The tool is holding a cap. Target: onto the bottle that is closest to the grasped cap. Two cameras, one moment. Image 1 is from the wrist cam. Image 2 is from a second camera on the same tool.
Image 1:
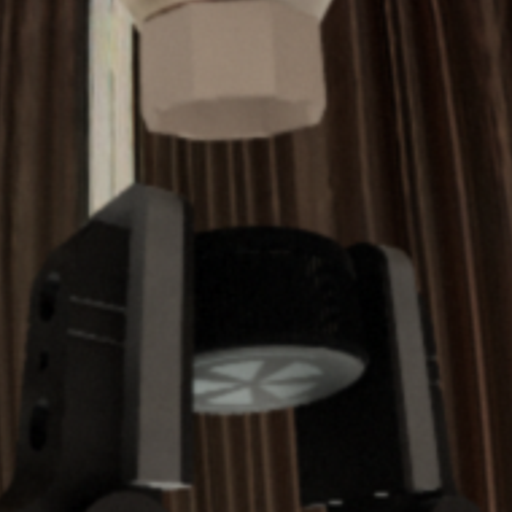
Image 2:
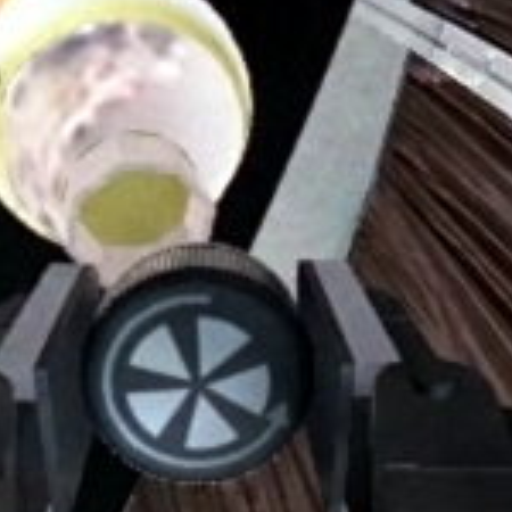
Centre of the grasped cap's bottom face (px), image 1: (240, 278)
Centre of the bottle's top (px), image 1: (233, 119)
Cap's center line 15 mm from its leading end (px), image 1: (251, 376)
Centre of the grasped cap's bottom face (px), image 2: (198, 344)
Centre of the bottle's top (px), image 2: (140, 229)
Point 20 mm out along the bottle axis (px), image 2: (158, 298)
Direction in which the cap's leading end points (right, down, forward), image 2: [0.06, -0.18, 0.98]
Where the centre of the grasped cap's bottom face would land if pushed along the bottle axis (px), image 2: (174, 269)
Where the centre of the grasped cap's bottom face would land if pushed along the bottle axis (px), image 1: (232, 136)
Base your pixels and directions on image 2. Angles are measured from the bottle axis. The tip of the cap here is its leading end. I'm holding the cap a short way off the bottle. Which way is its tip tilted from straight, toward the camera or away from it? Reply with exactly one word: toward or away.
away
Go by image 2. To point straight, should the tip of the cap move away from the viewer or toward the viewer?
toward
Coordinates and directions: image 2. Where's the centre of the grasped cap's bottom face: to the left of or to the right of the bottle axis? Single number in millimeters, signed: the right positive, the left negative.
4
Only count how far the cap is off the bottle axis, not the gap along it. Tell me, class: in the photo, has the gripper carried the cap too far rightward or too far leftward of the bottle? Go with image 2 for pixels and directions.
It has carried it too far rightward.
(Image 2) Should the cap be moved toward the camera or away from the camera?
toward the camera
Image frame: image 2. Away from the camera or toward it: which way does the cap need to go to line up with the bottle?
toward
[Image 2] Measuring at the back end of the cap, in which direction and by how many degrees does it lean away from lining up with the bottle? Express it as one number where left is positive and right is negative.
+7°
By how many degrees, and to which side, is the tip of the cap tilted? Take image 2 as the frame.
7° to the right
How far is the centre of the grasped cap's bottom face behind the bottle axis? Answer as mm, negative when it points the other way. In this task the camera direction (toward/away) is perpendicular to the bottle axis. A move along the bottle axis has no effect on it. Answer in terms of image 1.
10
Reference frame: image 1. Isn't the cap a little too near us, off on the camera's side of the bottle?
No
